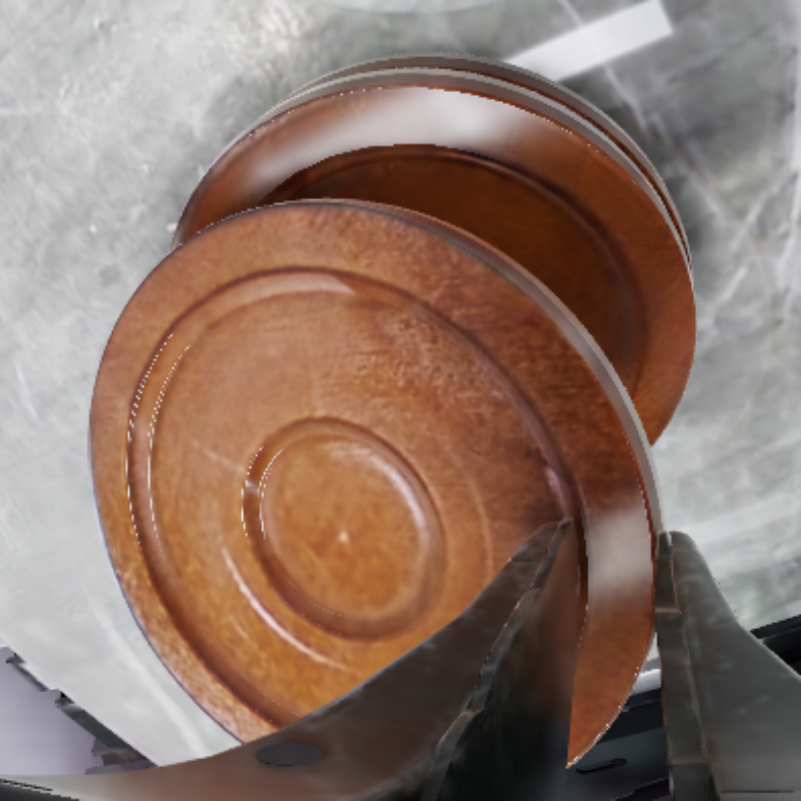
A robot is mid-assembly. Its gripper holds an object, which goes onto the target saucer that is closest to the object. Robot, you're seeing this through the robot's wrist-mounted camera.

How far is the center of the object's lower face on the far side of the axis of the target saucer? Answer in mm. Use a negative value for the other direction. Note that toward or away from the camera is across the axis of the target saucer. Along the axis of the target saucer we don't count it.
9.8

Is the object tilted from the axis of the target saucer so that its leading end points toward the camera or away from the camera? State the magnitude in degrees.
19.2° away

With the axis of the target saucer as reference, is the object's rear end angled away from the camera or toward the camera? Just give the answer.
Toward

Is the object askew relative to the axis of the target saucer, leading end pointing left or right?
Right
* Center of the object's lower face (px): (359, 517)
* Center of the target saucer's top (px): (422, 345)
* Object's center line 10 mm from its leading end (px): (331, 537)
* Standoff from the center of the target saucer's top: 41.2 mm
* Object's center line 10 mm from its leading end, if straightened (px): (350, 559)
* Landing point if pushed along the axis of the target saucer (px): (392, 376)
